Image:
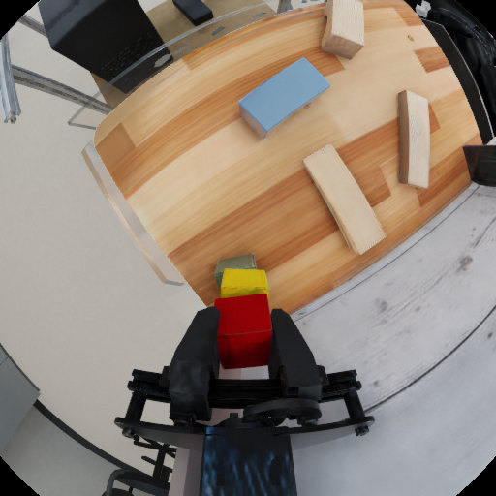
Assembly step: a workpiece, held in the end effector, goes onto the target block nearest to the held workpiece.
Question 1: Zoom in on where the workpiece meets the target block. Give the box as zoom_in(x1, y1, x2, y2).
zoom_in(200, 260, 300, 360)
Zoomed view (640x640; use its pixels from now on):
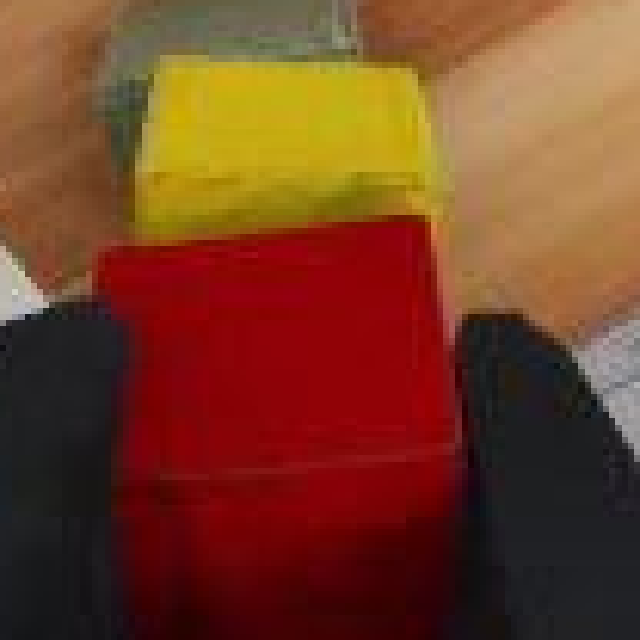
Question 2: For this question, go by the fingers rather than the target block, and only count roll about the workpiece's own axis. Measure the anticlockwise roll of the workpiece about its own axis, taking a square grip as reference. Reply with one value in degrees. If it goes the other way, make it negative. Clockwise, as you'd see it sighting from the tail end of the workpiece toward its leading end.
10
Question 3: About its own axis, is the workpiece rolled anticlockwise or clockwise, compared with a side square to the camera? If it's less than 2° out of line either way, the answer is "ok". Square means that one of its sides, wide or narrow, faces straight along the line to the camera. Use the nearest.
Anticlockwise
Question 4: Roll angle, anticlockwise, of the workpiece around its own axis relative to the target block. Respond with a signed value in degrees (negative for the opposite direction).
11
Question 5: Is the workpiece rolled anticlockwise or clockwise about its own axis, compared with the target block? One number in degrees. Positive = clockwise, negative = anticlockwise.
-11
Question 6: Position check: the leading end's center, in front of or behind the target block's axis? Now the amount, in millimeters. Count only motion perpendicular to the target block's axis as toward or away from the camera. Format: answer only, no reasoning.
Behind, 0.3 mm
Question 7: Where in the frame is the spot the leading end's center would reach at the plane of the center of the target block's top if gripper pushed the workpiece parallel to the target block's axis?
(283, 312)
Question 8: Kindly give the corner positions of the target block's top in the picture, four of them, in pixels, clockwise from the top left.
(132, 170), (446, 181), (420, 431), (135, 423)
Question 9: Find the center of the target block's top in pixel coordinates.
(283, 309)
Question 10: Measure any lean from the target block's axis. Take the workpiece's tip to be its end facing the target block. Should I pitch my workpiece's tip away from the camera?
Yes.
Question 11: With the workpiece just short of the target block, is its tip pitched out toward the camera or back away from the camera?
Out toward the camera
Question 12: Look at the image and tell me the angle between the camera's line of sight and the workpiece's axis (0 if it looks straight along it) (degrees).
42°
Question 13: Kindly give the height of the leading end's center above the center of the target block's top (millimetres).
6.1 mm
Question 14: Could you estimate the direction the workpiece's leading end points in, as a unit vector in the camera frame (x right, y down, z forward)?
[-0.02, -0.42, 0.91]
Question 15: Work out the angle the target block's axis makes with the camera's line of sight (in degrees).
32°
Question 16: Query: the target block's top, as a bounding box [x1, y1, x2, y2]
[132, 170, 446, 431]
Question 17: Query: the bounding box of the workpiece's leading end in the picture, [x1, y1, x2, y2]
[94, 208, 453, 464]
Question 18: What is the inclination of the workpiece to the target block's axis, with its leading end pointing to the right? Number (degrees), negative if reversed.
0
